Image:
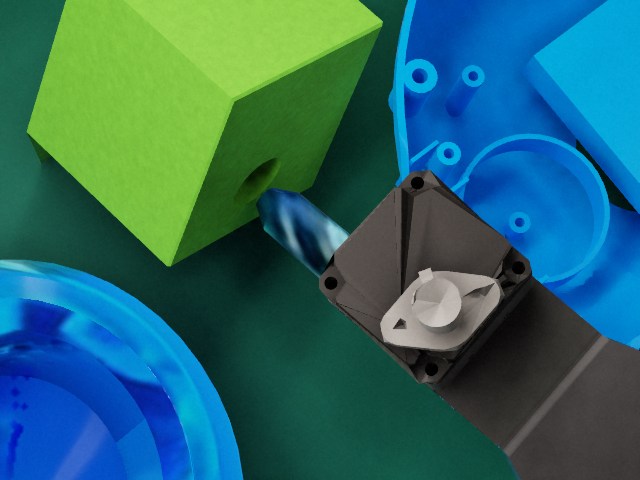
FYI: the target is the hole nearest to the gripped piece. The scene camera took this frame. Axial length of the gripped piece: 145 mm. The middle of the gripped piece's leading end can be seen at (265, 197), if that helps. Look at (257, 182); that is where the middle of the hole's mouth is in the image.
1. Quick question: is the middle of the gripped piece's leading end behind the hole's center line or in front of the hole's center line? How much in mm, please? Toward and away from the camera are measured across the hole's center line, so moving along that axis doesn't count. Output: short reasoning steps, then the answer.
Leading end at (265, 197), hole at (257, 182)
Gap along the axis ≈ 2.6 mm
Pushed straight in, it lands at (257, 190)
Its miss has a component of 5.5 px away from the viewer
Scale that way ≈ 1.49 px/mm
Offset = 5.5 / 1.49 = 3.7 mm
Answer: Behind, 3.7 mm

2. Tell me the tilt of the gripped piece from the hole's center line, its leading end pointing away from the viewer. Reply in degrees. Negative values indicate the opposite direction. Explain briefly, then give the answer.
Leading end at (265, 197)
10 mm back along its center line: (294, 222)
If it were straight, that would be at (294, 224)
The difference has a component of 1.4 px toward the viewer
At about 1.4 px/mm, that's 1.4 / 1.4 = 1.0 mm
Its back end leans asin(1.0 / 10) = 6° that way, so its leading end points away from the viewer
Answer: 6

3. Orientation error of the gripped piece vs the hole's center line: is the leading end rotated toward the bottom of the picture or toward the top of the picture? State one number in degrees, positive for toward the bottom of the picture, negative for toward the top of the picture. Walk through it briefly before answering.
Leading end at (265, 197)
10 mm back along its center line: (294, 222)
If it were straight, that would be at (294, 224)
The difference has a component of 1.7 px toward the top of the picture
At about 4.26 px/mm, that's 1.7 / 4.26 = 0.4 mm
Its back end leans asin(0.4 / 10) = 2° that way, so its leading end points toward the bottom of the picture
Answer: 2

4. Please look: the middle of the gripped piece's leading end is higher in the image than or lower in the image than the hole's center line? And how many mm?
Lower, 1.4 mm

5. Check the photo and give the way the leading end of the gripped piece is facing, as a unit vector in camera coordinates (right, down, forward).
[-0.70, -0.59, 0.41]

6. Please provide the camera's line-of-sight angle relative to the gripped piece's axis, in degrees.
64 deg

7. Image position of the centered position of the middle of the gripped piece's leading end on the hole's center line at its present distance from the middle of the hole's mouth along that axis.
(264, 189)

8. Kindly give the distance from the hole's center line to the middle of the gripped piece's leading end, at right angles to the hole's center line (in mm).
3.9 mm

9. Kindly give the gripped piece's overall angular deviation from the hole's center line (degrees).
6 deg
